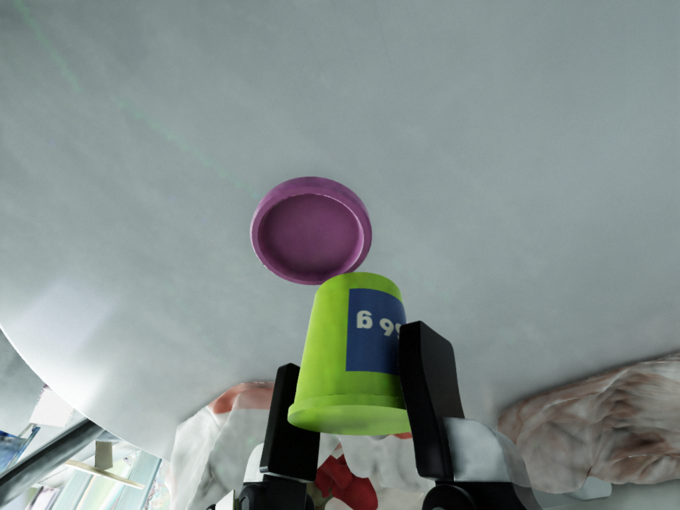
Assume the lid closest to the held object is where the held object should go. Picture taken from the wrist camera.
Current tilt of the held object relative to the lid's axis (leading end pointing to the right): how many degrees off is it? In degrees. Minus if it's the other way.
1
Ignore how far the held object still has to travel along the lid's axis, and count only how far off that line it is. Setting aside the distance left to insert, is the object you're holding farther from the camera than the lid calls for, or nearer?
Farther
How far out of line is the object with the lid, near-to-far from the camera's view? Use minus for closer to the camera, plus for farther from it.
+21 mm
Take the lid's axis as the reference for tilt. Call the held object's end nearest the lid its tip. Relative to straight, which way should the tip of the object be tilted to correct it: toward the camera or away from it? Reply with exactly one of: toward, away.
away
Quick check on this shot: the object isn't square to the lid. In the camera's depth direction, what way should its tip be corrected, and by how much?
Away from the camera, 10°
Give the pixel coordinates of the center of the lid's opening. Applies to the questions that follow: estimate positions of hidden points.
(310, 242)
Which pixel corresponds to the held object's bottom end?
(357, 297)
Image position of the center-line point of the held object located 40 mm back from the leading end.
(357, 400)
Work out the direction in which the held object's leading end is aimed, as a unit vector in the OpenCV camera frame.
[0.03, -0.77, 0.64]
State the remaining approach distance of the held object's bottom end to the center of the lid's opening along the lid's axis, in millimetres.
9 mm
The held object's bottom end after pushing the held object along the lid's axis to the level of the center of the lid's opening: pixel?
(356, 281)
